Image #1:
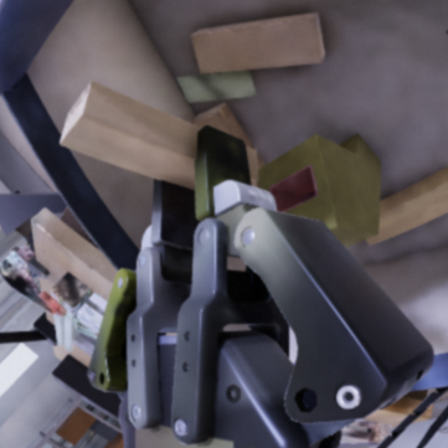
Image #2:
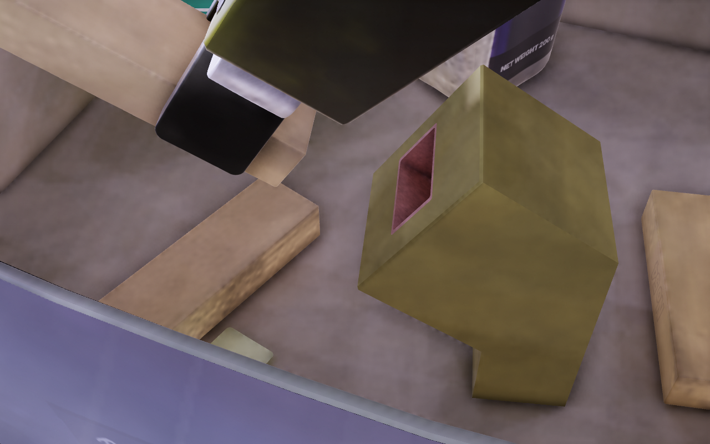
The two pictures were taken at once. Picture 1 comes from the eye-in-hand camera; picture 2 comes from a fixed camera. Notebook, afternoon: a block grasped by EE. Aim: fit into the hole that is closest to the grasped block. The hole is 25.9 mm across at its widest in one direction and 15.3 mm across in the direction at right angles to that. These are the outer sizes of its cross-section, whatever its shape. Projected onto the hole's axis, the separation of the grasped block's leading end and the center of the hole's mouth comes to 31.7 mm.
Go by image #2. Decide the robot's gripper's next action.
Twist the block 3.7° anticlockwise, as seen from its rear end. Shift the block 4.6 mm toward the top of the picture and 1.7 mm further from the camera. Then push it straight in.

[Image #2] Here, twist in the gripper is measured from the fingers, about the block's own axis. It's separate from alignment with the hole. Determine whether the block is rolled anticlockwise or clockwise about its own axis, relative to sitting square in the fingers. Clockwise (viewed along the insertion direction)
Clockwise
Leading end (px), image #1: [238, 175]
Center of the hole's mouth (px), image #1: [292, 191]
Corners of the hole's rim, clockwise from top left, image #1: [270, 187], [309, 166], [316, 195], [274, 214]
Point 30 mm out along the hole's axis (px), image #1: [248, 177]
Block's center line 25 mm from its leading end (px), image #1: [191, 159]
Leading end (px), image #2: [300, 134]
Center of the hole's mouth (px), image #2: [414, 177]
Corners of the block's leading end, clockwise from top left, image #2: [324, 81], [306, 155], [276, 188], [295, 116]
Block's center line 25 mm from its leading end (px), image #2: [206, 83]
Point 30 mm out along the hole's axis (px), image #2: [314, 120]
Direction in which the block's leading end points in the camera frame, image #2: [0.84, 0.43, 0.34]
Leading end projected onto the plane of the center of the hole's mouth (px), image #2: [407, 194]
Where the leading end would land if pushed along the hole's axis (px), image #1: [284, 190]

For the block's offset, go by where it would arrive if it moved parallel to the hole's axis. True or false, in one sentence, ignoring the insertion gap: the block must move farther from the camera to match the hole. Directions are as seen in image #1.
False, it must not move farther from the camera.

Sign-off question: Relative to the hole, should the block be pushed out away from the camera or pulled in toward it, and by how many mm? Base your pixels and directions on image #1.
In toward the camera, 4.9 mm
